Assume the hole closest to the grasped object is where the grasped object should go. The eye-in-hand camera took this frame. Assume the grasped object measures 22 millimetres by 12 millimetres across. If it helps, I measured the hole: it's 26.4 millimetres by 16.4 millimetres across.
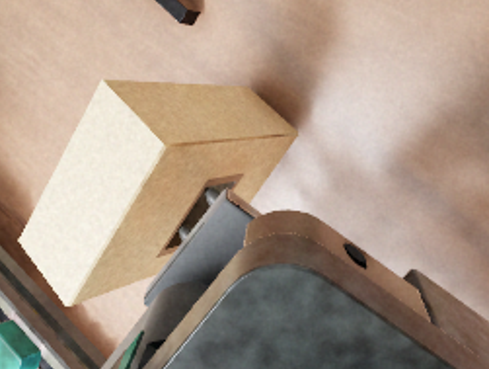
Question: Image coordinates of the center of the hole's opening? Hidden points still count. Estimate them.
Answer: (200, 215)

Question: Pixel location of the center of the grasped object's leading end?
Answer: (195, 210)

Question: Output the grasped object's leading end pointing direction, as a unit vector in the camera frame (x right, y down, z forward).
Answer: [-0.65, -0.63, 0.43]

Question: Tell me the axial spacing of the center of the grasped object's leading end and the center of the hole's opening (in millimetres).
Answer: 1.3

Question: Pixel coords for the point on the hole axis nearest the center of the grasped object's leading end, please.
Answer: (203, 217)

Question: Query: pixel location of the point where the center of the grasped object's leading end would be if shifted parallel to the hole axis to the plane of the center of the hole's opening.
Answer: (193, 207)

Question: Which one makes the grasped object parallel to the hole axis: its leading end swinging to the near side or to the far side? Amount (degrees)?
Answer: 2 degrees to the near side

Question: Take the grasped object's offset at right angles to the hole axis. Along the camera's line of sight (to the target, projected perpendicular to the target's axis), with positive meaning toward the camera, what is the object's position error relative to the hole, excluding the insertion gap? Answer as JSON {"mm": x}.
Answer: {"mm": 9.3}

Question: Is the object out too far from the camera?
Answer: No

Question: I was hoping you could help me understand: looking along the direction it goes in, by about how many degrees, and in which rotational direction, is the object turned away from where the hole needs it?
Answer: 6° clockwise

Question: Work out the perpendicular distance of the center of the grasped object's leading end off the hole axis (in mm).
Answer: 9.3
